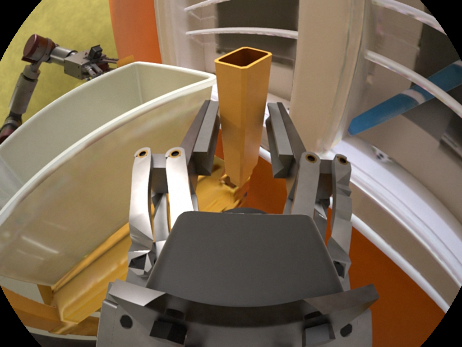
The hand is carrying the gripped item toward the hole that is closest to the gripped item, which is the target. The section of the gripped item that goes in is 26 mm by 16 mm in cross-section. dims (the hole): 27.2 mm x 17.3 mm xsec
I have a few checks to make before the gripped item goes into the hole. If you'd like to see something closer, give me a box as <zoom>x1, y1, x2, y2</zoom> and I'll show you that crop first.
<zoom>130, 80, 280, 230</zoom>
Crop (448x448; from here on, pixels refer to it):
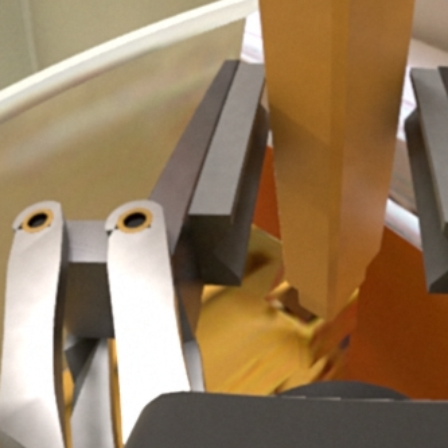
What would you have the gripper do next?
Tilt the gripped item's upper end 13° farther from the camera, pivoting on its lower end. Twist it 7° clockwise, as seen from its upper end. Shift the gripped item 8.6 mm left and 7.9 mm farther from the camera. Then slide it straight in.
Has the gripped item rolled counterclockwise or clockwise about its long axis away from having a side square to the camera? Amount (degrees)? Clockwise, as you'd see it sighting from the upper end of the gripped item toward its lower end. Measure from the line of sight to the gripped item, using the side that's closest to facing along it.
Clockwise, 33°
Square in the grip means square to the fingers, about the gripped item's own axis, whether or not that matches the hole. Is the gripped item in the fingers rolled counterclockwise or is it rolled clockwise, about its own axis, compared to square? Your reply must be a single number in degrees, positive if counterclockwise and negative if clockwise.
-33
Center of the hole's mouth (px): [311, 290]
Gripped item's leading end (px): [332, 289]
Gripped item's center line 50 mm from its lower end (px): [335, 209]
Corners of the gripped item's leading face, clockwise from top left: [334, 257], [366, 276], [330, 323], [296, 302]
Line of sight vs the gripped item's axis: 30°
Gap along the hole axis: 9.2 mm
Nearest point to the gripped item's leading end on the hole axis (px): [311, 275]
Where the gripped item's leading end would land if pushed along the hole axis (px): [331, 304]
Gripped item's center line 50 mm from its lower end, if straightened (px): [334, 185]
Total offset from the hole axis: 11.6 mm
